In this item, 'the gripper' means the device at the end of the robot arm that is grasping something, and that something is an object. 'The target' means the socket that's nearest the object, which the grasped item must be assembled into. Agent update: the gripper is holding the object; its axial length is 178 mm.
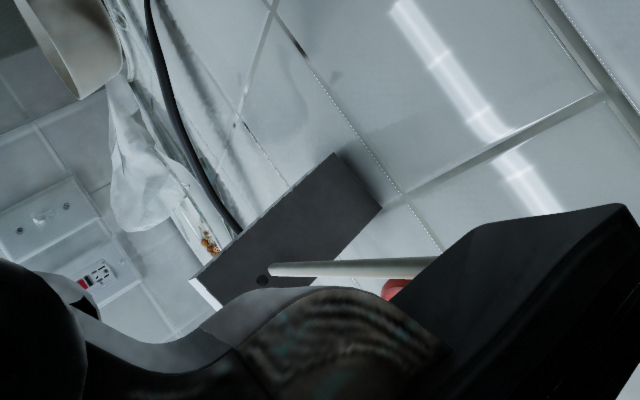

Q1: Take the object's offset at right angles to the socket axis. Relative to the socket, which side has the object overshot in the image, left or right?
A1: Left

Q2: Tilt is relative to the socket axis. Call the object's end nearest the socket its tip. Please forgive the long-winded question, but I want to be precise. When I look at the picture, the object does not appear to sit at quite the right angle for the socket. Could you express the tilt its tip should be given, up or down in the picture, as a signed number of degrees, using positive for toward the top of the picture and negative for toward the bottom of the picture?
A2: -3°

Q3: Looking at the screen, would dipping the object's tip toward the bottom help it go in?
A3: Yes

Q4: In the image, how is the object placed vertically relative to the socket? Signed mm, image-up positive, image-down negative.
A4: +3.1 mm

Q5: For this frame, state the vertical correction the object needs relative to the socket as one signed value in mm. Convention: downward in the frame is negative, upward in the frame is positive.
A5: -3.1 mm

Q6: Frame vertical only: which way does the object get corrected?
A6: Toward the bottom
